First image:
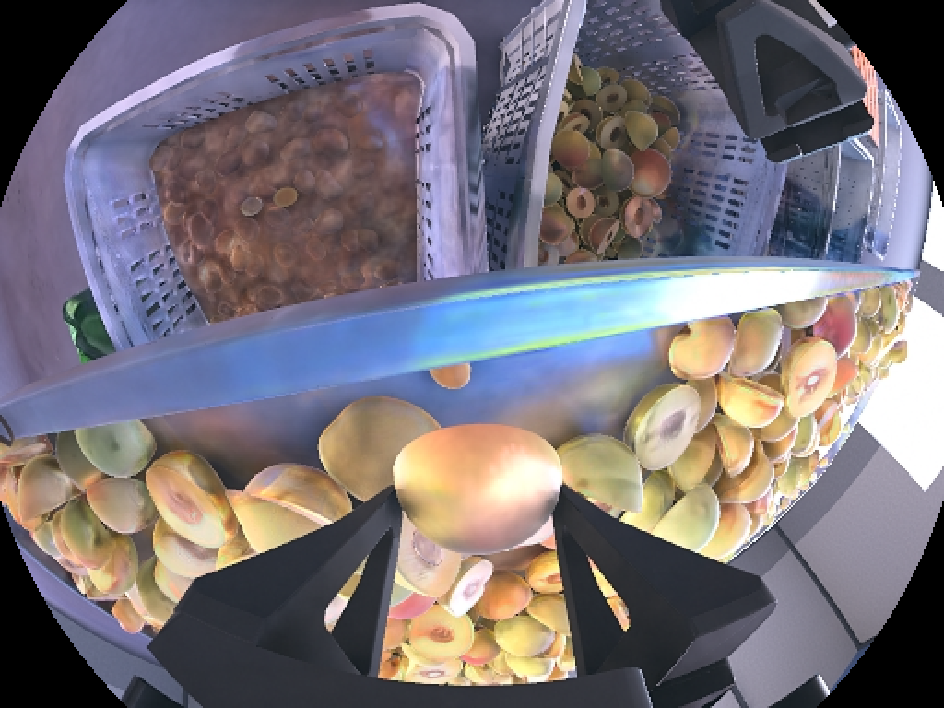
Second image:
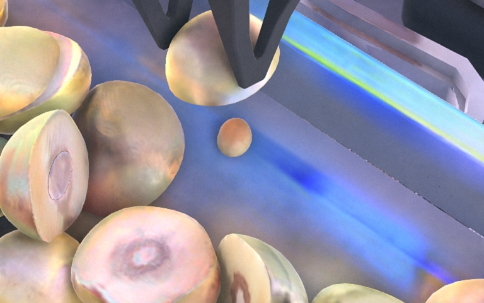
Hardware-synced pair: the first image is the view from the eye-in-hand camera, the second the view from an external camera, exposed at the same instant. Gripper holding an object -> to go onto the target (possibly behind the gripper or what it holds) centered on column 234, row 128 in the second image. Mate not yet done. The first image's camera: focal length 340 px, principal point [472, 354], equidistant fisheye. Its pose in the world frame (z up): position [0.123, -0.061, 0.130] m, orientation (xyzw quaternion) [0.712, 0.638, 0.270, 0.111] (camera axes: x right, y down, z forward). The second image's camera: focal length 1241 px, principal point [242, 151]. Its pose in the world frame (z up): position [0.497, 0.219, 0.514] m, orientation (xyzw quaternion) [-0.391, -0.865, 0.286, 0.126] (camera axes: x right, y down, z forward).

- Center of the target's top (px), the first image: [452, 377]
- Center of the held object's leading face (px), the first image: [478, 477]
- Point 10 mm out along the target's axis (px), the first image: [457, 390]
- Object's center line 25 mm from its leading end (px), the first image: [479, 546]
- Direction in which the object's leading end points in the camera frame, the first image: [0.00, -0.60, 0.80]
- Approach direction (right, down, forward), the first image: [-0.24, -0.50, 0.83]
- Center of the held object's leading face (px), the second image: [223, 64]
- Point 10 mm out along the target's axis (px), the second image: [234, 116]
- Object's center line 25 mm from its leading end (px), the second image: [209, 26]
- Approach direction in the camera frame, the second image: [0.01, 0.59, 0.80]
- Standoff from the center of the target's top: 52.3 mm
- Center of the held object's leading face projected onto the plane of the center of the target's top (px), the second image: [225, 131]
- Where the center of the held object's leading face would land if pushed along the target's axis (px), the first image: [448, 386]

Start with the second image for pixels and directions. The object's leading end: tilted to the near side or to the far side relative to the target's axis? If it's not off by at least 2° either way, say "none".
Near side

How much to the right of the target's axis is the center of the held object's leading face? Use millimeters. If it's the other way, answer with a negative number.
-4.8

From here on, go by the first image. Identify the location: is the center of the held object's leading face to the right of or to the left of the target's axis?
Left

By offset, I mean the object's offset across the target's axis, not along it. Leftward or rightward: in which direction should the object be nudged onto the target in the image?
Rightward
